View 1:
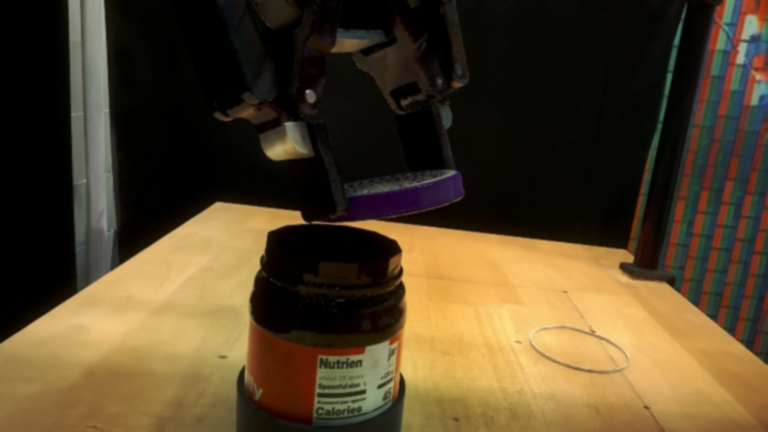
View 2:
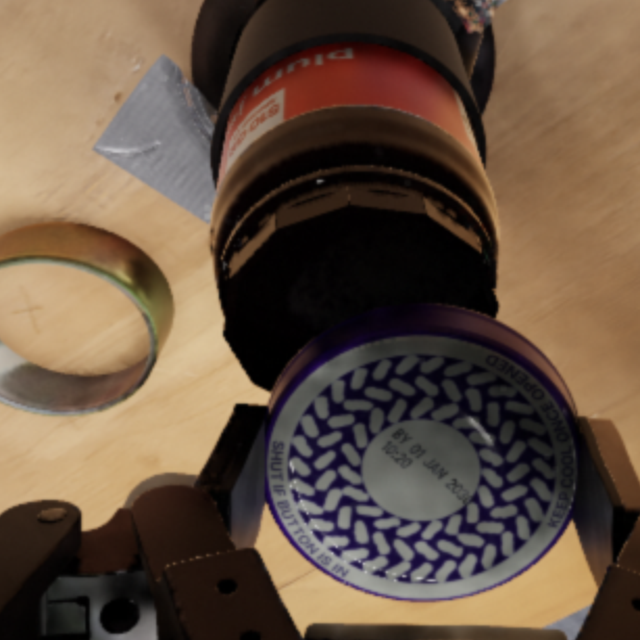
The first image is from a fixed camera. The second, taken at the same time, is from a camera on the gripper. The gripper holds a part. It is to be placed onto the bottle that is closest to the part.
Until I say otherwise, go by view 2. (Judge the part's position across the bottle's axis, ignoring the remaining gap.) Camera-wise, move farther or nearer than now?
Nearer

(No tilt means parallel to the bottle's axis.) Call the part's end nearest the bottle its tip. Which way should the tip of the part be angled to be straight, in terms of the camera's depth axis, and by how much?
Toward the camera, 15°

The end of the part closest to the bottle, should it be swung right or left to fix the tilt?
It should be swung left.

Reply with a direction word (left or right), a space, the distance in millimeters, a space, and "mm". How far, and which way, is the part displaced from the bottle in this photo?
right 9.3 mm

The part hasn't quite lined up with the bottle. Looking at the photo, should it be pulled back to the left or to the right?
It should be pulled back to the left.
